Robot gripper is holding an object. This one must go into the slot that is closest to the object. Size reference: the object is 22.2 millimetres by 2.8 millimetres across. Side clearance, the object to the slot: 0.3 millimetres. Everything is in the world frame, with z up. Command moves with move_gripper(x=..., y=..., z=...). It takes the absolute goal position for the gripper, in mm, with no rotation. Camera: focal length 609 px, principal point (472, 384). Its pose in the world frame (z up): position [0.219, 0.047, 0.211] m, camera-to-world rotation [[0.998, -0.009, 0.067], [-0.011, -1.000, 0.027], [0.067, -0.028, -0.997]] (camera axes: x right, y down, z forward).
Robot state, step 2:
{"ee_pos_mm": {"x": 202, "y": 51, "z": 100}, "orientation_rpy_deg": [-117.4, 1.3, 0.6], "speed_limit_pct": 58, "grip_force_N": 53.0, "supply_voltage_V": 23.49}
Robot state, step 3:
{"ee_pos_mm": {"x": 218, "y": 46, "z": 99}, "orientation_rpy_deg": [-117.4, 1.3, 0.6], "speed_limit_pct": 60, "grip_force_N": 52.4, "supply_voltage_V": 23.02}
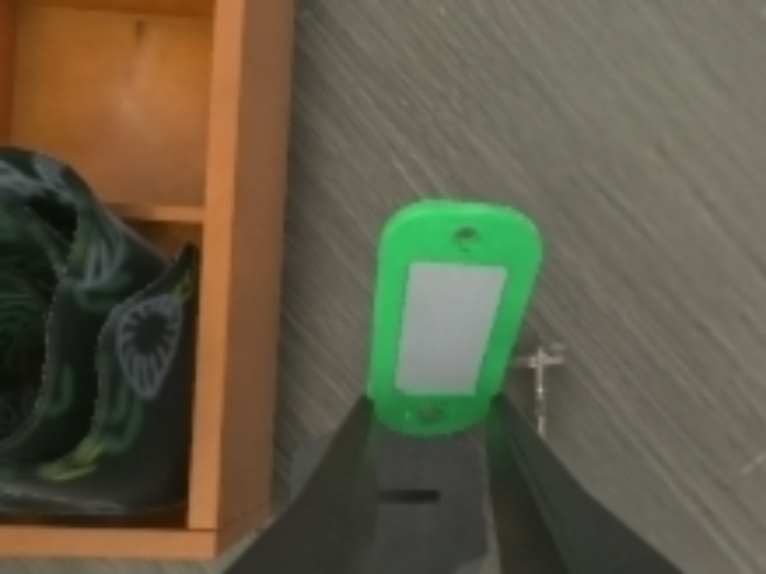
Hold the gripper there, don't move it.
move_gripper(x=218, y=46, z=99)
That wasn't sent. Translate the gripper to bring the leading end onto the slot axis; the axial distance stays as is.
move_gripper(x=213, y=46, z=100)
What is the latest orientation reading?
[-117.4, 1.3, 0.6]
